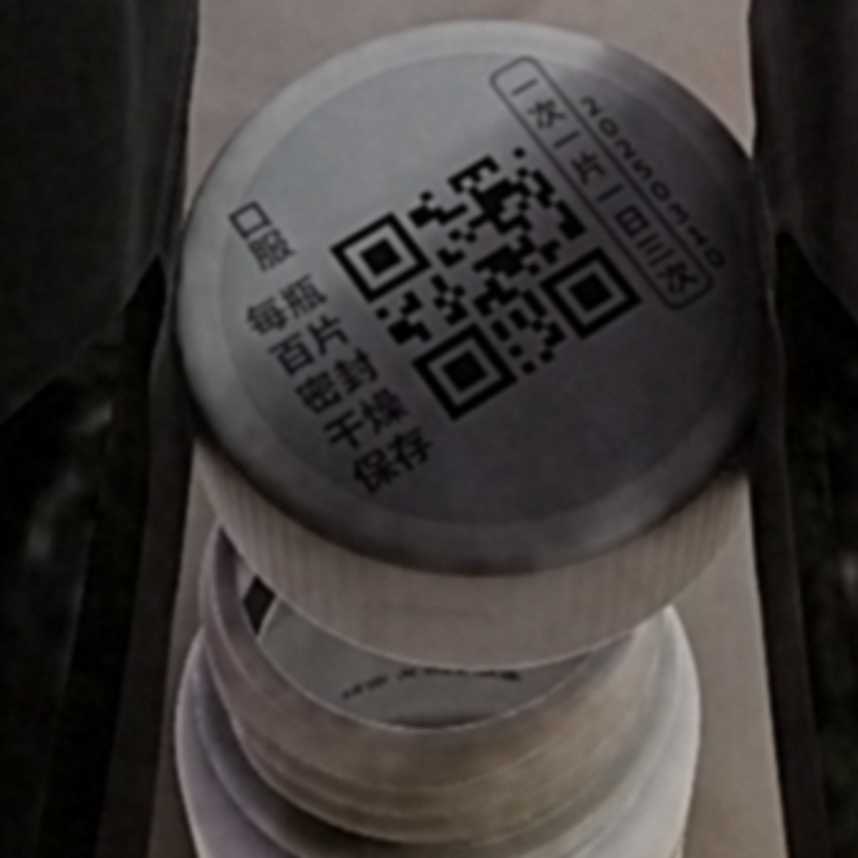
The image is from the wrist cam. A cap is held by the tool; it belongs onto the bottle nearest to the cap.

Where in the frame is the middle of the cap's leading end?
x=485, y=385

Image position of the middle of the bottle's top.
x=435, y=547

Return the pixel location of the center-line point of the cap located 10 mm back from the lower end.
x=485, y=288

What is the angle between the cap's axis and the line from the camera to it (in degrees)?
23.5 degrees

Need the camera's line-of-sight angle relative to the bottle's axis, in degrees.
31.3 degrees

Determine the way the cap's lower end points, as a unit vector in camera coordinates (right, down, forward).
[-0.07, 0.50, 0.86]

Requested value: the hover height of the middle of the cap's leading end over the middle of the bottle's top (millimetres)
13.5 mm

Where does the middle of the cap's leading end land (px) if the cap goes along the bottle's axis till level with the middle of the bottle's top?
x=486, y=543

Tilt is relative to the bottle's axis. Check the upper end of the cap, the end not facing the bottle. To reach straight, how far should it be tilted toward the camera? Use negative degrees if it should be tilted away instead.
-12.2°

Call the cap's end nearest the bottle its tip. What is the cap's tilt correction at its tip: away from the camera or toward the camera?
The tip needs 12.2° toward the camera.
